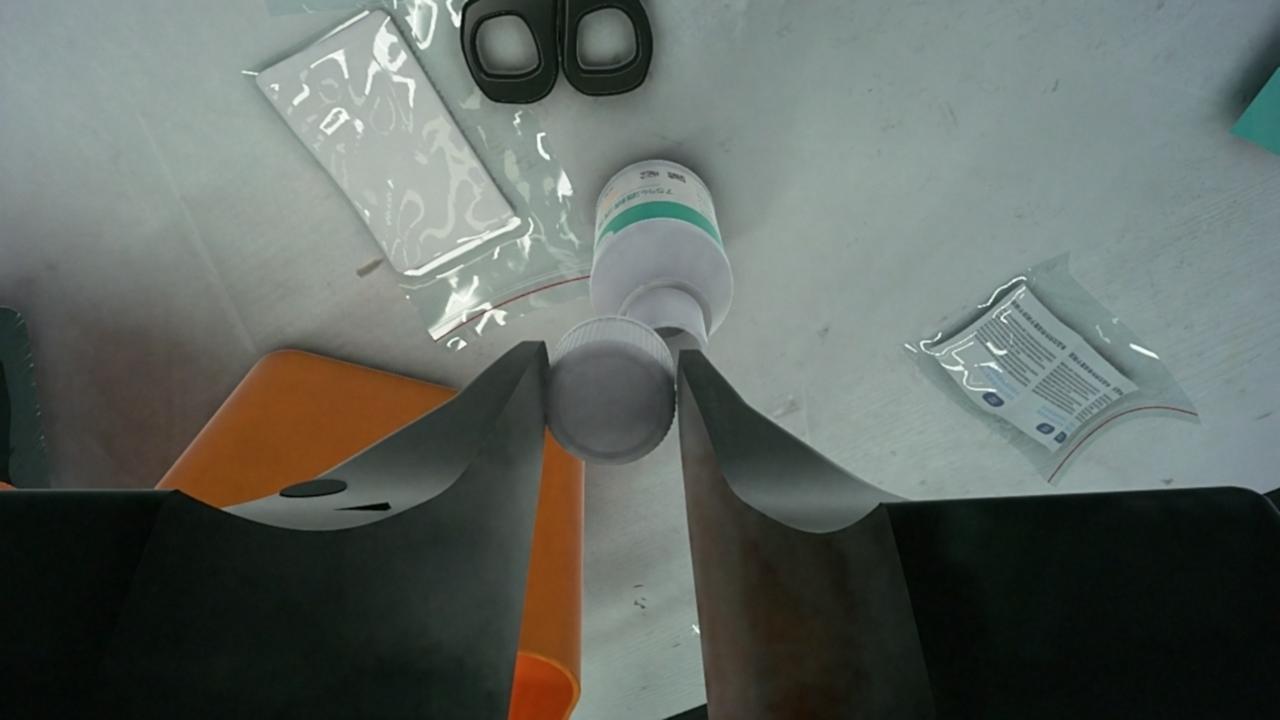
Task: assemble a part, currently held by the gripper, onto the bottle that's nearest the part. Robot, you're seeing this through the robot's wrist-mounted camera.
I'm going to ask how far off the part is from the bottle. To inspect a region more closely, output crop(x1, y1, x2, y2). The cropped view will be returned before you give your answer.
crop(410, 40, 820, 450)
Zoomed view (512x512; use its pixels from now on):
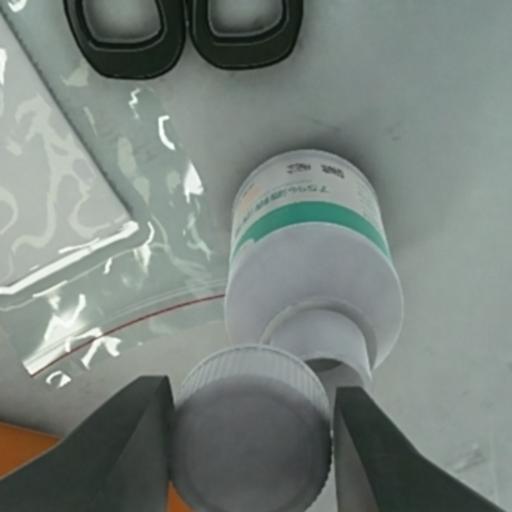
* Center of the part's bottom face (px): [252, 418]
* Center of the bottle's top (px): [321, 396]
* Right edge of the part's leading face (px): [329, 415]
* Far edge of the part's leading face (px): [255, 490]
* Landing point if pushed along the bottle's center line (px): [254, 334]
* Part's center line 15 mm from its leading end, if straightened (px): [251, 470]
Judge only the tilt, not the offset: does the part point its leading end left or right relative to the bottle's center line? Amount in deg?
0°
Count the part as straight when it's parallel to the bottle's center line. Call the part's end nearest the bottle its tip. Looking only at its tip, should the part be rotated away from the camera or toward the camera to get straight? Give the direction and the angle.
Toward the camera, 17°
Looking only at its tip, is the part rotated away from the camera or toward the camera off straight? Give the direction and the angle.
Away from the camera, 17°
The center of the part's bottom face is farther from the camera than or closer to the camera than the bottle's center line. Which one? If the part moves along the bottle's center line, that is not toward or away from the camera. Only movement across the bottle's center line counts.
Closer
